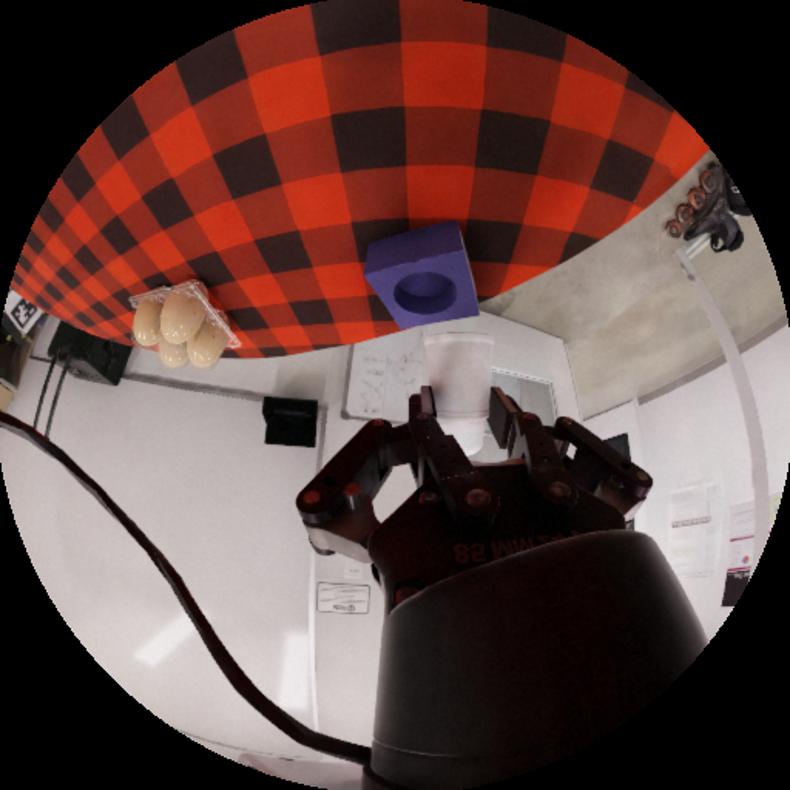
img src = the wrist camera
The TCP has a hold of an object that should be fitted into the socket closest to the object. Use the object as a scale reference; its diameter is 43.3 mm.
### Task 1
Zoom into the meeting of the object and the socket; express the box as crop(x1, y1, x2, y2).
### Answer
crop(290, 130, 610, 450)
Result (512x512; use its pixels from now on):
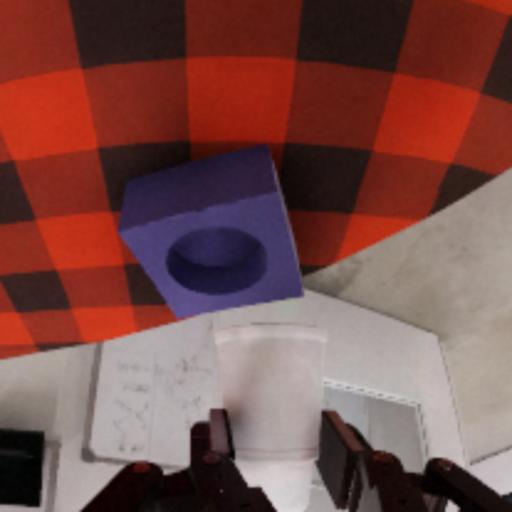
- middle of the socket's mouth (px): [217, 263]
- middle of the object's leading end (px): [270, 331]
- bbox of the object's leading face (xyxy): [214, 322, 326, 339]
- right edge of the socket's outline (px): [268, 261]
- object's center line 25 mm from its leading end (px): [272, 396]
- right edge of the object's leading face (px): [326, 332]
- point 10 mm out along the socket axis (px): [217, 280]
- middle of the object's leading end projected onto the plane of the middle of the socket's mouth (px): [263, 255]
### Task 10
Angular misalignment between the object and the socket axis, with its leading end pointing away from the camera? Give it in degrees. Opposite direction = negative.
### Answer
-25
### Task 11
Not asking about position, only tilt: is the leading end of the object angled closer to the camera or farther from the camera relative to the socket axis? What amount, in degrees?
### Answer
25° closer
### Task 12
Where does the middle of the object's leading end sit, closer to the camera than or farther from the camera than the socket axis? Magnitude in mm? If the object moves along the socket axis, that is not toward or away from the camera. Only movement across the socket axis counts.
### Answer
3.6 mm closer
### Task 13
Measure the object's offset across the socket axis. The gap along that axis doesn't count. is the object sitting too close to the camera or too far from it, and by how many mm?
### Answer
too close to the camera, 3.6 mm
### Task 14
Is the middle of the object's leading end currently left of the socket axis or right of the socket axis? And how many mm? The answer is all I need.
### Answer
20.3 mm right
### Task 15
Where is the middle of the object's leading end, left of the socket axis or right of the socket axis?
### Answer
right
